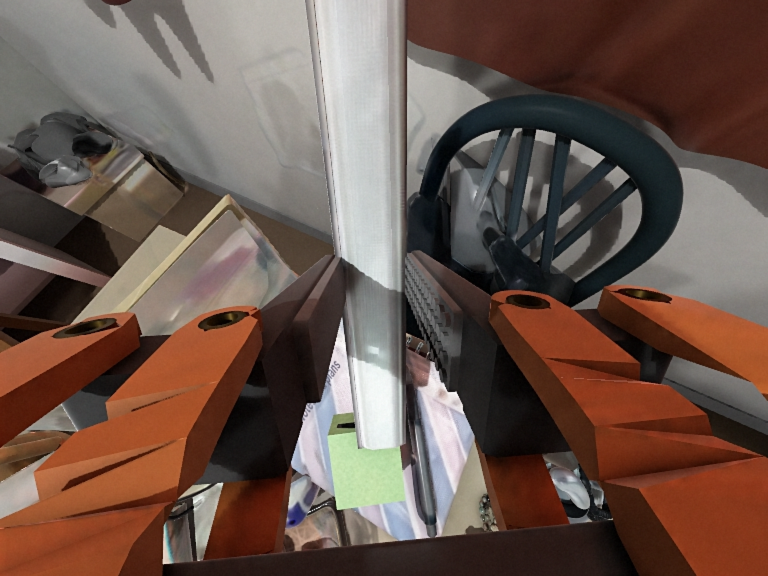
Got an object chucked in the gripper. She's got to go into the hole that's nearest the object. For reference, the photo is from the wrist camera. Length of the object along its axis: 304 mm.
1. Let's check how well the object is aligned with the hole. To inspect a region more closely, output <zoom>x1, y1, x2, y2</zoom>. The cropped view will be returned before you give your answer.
<zoom>240, 240, 550, 550</zoom>
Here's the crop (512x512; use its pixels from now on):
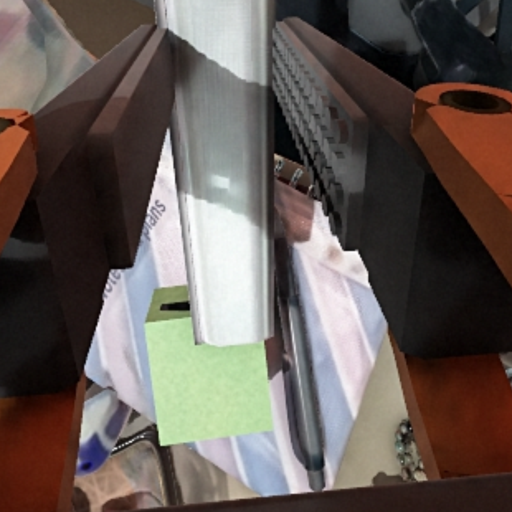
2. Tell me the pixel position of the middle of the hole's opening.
x=202, y=303
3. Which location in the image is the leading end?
x=234, y=341
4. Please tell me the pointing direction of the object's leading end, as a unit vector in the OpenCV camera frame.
[0.03, 0.92, 0.40]
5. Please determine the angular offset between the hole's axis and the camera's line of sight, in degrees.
56 degrees
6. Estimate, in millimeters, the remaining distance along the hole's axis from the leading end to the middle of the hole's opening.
3.0 mm
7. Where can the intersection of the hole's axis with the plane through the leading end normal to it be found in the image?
x=202, y=297
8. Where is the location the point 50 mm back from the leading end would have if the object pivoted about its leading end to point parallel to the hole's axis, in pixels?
x=220, y=217
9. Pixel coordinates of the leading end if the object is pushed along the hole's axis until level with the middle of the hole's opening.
x=235, y=348
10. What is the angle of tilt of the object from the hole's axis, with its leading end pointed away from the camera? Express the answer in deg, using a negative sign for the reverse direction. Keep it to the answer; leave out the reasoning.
+19
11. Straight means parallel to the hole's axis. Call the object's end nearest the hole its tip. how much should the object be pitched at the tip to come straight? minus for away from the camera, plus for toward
+19°
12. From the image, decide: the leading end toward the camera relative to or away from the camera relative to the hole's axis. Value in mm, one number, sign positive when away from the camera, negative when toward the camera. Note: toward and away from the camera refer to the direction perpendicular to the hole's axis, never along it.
-30.6
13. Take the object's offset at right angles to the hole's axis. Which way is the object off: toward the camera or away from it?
Toward the camera, 30.6 mm.
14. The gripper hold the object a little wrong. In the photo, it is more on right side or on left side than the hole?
Right side
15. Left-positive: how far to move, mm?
11.4 mm
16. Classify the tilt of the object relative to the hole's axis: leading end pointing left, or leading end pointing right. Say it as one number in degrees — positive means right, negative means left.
-1
